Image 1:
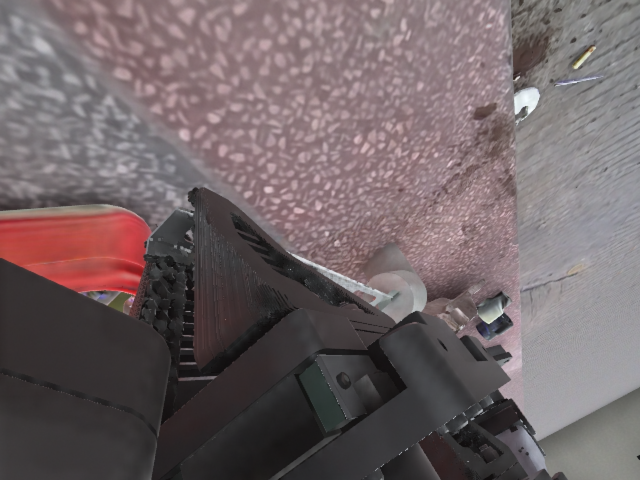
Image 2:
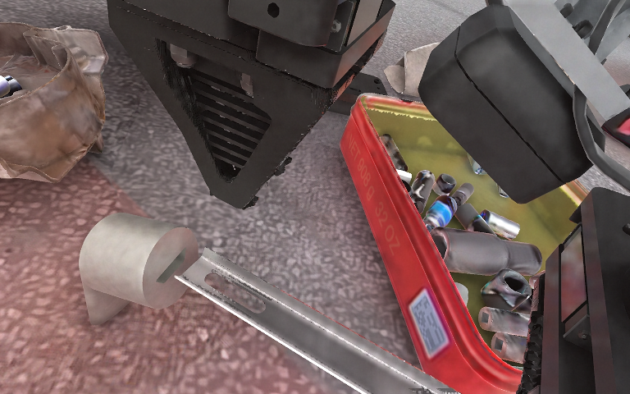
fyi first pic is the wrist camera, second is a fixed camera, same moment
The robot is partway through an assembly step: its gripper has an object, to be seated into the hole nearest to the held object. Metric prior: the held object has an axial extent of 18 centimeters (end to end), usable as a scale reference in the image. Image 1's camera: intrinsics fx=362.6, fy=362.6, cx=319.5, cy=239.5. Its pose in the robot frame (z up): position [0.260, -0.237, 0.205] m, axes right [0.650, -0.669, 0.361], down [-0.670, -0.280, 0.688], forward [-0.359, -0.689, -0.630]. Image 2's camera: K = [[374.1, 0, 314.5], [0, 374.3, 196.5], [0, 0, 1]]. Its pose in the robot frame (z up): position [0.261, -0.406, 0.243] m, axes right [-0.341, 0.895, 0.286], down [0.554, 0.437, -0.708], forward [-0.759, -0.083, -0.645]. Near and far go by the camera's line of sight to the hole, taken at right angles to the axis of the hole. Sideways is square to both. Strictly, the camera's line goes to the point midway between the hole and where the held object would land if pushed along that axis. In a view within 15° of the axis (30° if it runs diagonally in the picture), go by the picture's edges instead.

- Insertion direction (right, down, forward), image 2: [-0.94, -0.17, 0.30]
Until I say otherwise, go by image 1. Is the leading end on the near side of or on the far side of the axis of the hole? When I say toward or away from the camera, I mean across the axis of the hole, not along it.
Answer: Far side
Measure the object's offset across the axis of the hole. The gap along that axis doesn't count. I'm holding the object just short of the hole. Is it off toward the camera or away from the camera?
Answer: It's off away from the camera.
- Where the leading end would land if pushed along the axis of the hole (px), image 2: (178, 260)
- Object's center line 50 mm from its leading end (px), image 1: (348, 293)
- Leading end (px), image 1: (379, 304)
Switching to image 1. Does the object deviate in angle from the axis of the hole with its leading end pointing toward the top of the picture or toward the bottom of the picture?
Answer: Down
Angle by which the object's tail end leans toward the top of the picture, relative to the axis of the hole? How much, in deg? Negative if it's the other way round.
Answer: 14
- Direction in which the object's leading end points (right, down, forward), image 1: [0.52, 0.28, 0.81]
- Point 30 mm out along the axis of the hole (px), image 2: (228, 282)
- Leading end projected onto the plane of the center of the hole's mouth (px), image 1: (383, 303)
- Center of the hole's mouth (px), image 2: (173, 267)
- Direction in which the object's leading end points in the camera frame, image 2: [-0.87, -0.42, 0.27]
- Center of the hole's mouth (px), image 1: (387, 299)
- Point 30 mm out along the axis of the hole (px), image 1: (371, 304)
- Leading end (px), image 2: (190, 263)
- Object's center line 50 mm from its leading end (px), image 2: (279, 316)
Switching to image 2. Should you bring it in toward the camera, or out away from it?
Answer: In toward the camera
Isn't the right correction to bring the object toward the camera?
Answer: Yes
